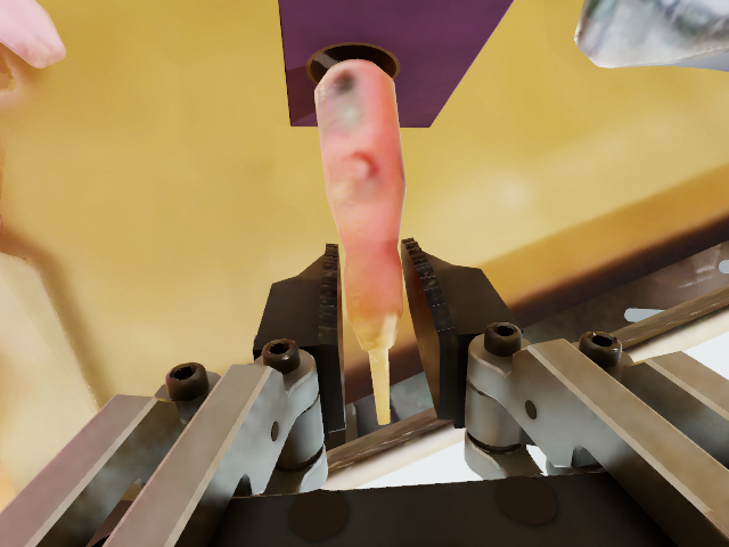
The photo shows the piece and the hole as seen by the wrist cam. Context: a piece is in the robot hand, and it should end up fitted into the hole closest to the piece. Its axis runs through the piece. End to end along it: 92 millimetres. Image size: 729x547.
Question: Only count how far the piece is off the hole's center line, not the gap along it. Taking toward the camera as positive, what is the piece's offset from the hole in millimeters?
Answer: 3.3 mm
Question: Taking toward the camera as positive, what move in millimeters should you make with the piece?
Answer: -3.3 mm
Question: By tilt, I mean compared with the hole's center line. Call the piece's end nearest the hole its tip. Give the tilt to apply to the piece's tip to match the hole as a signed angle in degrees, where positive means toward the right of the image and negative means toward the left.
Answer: +4°
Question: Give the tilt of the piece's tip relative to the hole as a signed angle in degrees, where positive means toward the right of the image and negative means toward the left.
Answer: -4°
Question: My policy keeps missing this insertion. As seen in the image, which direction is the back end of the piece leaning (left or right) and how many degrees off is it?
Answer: Right, 4 degrees
